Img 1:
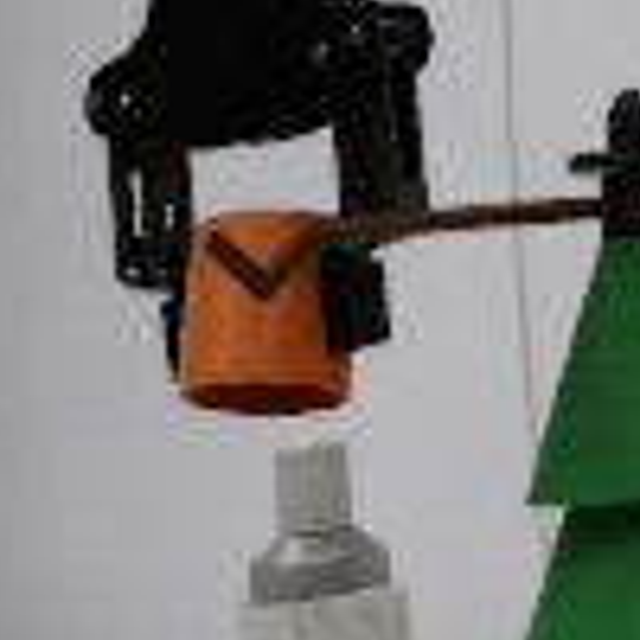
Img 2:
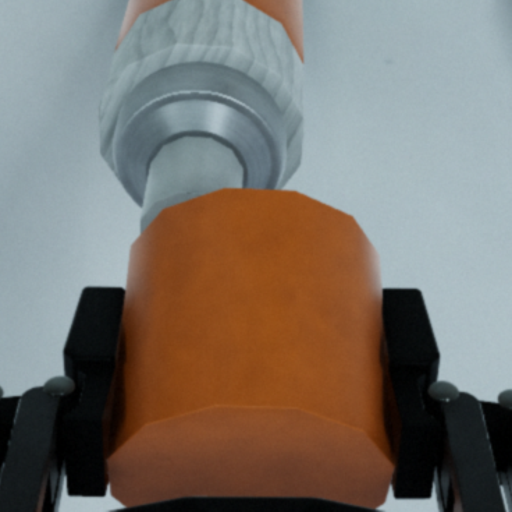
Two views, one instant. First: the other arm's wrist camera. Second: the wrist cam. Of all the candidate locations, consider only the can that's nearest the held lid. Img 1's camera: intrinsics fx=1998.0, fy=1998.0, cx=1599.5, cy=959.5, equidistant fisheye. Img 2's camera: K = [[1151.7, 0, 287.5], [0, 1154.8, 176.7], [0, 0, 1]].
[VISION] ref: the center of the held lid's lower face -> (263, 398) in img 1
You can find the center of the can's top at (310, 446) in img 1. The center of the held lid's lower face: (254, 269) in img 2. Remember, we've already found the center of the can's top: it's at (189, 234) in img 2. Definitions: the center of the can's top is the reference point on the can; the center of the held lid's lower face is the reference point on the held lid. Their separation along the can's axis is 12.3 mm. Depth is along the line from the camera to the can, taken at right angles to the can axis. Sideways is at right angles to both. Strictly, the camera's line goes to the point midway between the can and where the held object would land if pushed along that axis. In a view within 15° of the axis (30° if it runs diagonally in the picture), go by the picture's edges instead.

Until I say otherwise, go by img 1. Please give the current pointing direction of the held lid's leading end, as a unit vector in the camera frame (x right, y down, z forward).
[-0.01, 1.00, 0.07]
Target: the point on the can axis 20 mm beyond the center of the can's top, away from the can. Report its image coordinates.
(305, 360)
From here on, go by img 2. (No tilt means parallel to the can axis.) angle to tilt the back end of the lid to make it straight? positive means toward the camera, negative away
+14°
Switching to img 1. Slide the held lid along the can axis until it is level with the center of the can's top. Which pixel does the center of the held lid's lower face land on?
(266, 451)
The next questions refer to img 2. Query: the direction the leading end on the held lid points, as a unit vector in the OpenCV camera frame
[0.00, -0.74, 0.68]
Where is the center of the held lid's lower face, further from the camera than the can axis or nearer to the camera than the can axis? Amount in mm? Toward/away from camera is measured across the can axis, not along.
Nearer, 2.6 mm
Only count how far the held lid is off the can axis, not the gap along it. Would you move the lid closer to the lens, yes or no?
No
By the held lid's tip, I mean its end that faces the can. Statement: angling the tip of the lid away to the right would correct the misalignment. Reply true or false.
true
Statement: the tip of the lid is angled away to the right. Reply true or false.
false
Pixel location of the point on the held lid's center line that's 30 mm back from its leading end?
(251, 423)
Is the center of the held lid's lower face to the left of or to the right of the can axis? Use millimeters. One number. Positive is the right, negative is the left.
11.9
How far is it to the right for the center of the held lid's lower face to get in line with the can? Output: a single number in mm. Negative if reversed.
-11.9
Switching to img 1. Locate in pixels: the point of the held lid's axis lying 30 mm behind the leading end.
(275, 274)
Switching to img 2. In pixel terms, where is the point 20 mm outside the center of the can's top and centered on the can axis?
(180, 304)
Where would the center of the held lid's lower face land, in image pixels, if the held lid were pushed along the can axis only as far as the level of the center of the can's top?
(256, 227)
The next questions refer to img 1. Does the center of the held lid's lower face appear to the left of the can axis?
Yes
